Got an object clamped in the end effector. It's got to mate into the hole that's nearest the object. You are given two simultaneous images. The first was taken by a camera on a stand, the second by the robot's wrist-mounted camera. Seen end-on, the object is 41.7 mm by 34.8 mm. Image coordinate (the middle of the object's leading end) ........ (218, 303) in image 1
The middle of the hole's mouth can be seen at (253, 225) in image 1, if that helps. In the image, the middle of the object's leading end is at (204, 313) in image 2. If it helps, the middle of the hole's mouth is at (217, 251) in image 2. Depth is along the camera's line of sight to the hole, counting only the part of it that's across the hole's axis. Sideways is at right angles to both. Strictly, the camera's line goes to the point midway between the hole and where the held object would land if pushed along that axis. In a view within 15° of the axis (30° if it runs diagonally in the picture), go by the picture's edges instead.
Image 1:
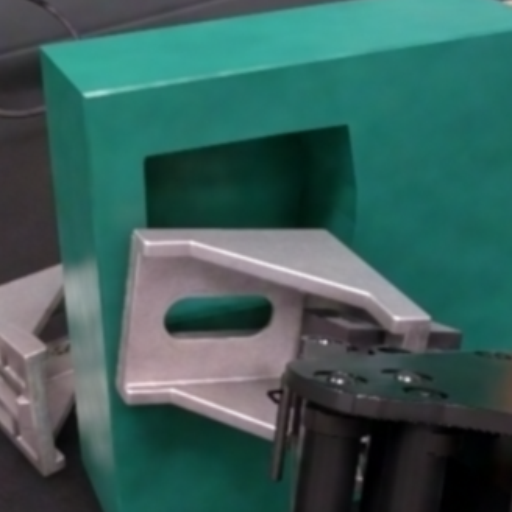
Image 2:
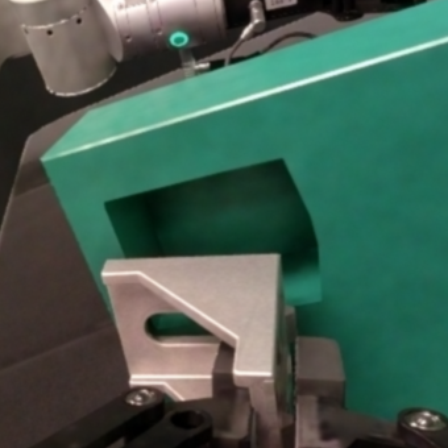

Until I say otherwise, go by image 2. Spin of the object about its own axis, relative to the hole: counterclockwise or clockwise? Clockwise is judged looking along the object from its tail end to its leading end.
Clockwise

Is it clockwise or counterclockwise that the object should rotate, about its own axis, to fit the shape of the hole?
Counterclockwise

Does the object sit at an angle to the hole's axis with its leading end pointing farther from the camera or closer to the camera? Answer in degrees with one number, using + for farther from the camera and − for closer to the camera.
0

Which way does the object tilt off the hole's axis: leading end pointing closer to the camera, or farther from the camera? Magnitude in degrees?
0°

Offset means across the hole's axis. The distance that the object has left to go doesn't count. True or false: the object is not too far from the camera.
False

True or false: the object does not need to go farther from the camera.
True

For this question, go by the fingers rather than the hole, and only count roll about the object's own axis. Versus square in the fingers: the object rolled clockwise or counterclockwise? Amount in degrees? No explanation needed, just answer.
Counterclockwise, 5°
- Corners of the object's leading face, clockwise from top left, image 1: (134, 288), (305, 282), (298, 317), (130, 324)
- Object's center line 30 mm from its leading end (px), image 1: (278, 380)
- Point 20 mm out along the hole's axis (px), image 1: (297, 268)
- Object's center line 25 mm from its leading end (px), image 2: (187, 385)
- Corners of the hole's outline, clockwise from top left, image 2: (101, 202), (293, 152), (333, 300), (155, 329)
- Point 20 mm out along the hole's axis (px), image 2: (205, 301)
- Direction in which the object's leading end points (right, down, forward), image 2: [0.22, -0.48, 0.85]
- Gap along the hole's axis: 0 mm
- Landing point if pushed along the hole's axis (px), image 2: (204, 311)
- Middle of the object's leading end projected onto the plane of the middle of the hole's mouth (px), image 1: (217, 302)

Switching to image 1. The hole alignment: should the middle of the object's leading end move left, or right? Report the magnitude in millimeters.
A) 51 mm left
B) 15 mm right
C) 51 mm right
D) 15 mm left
B
